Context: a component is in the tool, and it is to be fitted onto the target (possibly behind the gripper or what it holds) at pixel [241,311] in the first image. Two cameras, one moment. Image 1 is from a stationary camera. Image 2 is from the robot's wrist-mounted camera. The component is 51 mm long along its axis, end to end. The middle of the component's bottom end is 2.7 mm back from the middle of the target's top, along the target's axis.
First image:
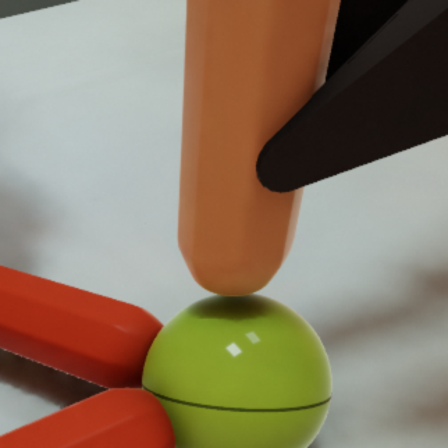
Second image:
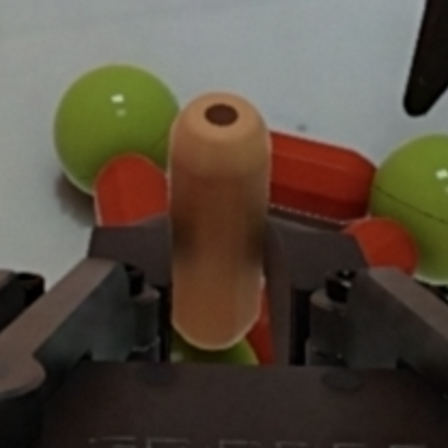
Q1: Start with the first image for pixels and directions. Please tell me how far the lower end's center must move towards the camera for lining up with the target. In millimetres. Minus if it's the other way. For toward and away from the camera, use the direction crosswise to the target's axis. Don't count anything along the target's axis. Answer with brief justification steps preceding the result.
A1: The first image: lower end at (230, 277), target at (241, 311)
The second image: lower end at (211, 323), target at (178, 330)
Let g be the gap along the axis, d the offset away from the first image's camera, and s the offset to the right in the first image
s ≈ -2.4 mm
In the first image it looks 5.7 mm out along the axis: 0.8 g + 0.6 d + 0.01 s = 5.7
In the second image it looks 6.4 mm across the axis (right is positive): 0.88 d - 0.47 s = 6.4
Solving: g = 2.7 mm, d = 6.0 mm
=> 6.0

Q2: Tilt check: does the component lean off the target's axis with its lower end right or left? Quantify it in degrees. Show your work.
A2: Lower end at (230, 277)
30 mm back along its center line: (252, 86)
If it were straight, that would be at (245, 88)
The difference has a component of 6.9 px right
At about 7.53 px/mm, that's 6.9 / 7.53 = 0.9 mm
Its rear end leans asin(0.9 / 30) = 2° that way, so its lower end points left
=> Left, 2°

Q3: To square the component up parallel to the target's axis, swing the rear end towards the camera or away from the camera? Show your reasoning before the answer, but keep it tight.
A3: Lower end at (230, 277)
30 mm back along its center line: (252, 86)
If it were straight, that would be at (245, 88)
The difference has a component of 2.2 px away from the camera
At about 2.57 px/mm, that's 2.2 / 2.57 = 0.9 mm
Its rear end leans asin(0.9 / 30) = 2° that way, so its lower end points towards the camera
=> Towards
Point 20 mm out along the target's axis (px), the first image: (253, 198)
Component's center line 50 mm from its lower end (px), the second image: (221, 117)
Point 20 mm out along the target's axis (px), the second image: (179, 250)
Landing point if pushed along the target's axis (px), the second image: (211, 334)
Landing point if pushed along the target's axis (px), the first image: (229, 289)
